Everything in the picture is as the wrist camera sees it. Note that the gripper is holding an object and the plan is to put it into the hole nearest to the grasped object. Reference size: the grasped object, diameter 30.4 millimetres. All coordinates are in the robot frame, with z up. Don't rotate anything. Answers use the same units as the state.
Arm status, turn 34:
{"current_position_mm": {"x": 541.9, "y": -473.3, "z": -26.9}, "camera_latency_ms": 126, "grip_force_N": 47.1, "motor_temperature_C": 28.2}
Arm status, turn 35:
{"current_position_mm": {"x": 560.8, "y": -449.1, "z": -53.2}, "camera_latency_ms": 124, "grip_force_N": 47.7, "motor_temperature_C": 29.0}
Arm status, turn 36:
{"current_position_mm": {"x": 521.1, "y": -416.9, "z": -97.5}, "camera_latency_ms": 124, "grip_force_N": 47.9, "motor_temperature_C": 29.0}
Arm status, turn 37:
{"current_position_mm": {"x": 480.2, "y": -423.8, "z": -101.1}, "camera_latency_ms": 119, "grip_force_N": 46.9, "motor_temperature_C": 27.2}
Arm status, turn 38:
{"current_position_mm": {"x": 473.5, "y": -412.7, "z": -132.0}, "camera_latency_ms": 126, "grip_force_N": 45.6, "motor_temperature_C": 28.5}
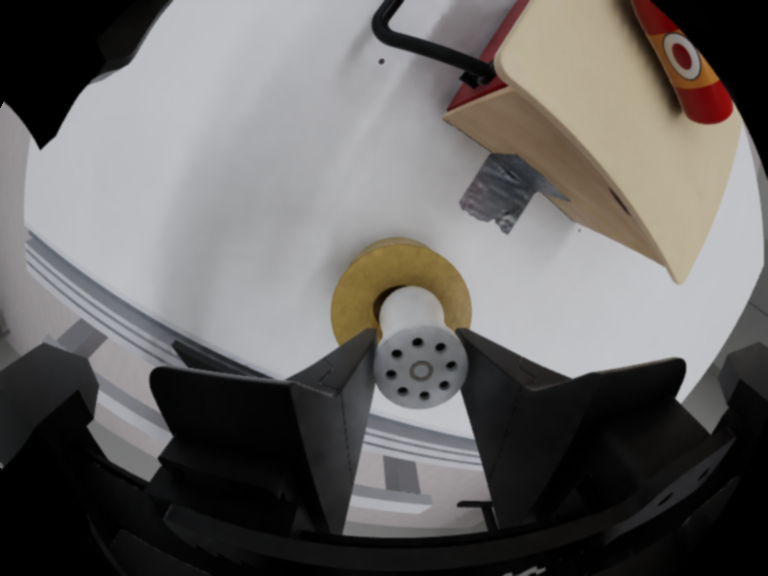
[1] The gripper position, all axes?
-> {"x": 473.5, "y": -412.7, "z": -132.0}
